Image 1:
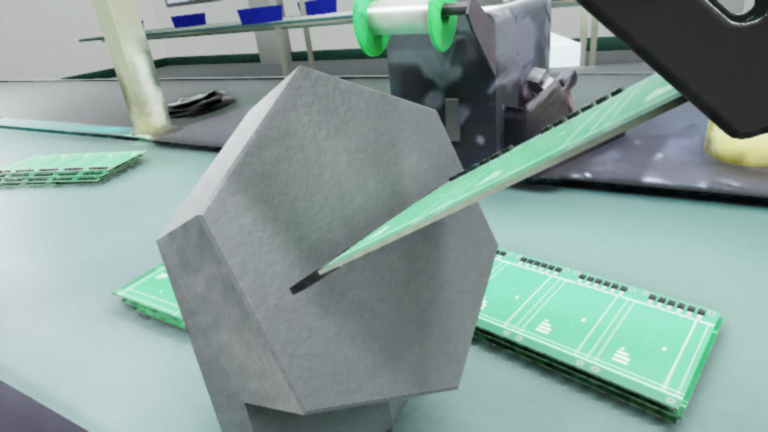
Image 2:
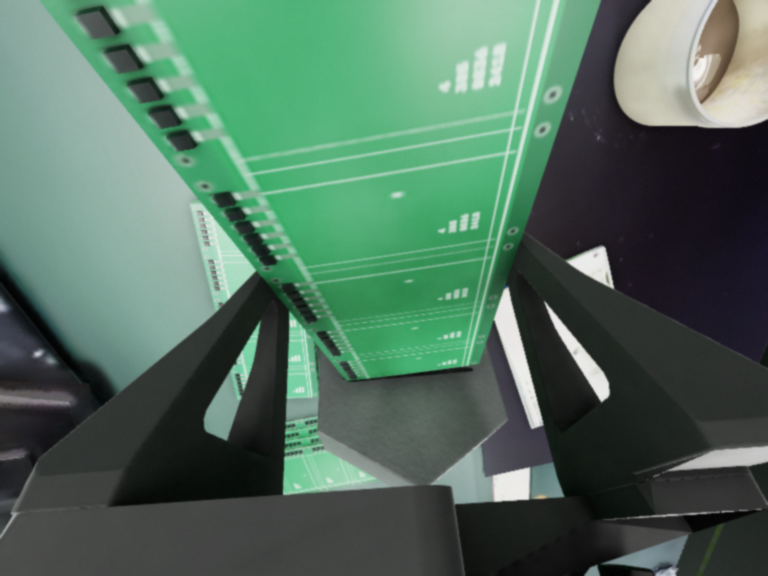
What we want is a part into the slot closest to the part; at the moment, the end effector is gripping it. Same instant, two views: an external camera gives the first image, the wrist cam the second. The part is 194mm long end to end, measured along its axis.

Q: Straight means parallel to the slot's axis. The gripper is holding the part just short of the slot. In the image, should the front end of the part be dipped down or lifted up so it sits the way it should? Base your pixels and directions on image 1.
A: up
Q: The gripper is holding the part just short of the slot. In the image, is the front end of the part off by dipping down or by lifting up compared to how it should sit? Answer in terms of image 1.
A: down
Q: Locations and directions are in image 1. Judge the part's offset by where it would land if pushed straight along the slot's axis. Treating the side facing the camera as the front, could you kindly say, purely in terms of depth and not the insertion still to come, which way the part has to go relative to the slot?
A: Toward the back
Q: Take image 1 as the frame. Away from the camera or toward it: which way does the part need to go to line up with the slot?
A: away
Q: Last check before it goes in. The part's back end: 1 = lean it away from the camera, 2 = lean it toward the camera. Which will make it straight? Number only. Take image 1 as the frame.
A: 2
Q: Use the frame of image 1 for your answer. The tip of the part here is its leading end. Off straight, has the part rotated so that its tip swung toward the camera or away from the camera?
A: Toward the camera
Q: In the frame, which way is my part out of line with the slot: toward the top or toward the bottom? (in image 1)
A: top
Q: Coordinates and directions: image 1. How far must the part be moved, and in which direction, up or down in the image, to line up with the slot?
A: 3.5 mm down
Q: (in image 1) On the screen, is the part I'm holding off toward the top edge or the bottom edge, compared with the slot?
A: top
